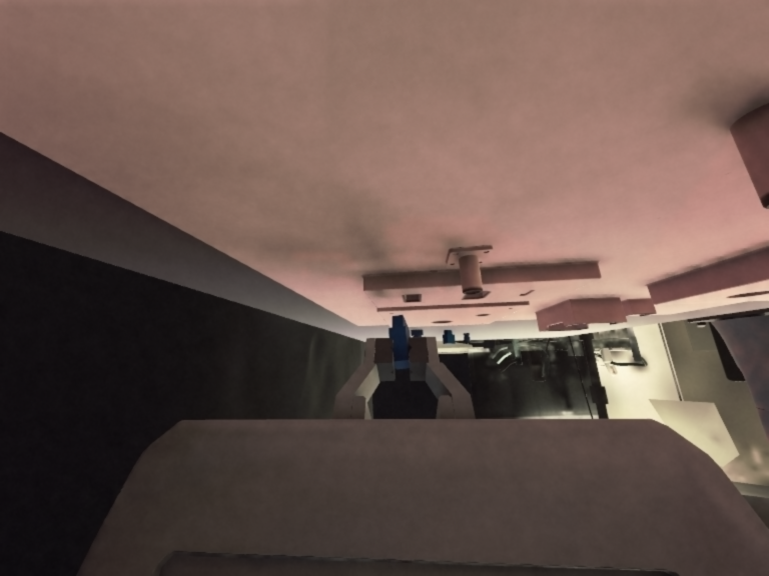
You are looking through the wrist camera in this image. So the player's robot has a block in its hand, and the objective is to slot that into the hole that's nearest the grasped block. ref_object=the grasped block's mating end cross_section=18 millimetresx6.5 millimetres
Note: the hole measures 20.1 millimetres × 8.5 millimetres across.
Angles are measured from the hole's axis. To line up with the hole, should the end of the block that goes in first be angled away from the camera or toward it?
toward

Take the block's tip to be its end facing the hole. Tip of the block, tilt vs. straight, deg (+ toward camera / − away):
-26°

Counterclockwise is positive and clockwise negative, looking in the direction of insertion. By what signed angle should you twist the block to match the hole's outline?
-10°

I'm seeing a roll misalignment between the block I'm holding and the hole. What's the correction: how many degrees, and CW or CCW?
10° CW

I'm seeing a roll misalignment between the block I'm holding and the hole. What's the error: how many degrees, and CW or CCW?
10° CCW

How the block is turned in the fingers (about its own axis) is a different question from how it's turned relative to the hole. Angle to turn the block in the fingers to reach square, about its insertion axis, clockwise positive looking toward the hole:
+12°

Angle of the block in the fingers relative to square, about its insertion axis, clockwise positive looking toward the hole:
-12°

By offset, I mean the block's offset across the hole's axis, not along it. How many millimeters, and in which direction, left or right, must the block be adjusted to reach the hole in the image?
7.3 mm, right

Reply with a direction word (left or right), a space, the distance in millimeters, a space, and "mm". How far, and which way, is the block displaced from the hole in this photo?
left 7.3 mm

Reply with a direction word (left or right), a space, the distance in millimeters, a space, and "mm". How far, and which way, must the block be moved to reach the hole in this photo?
right 7.3 mm
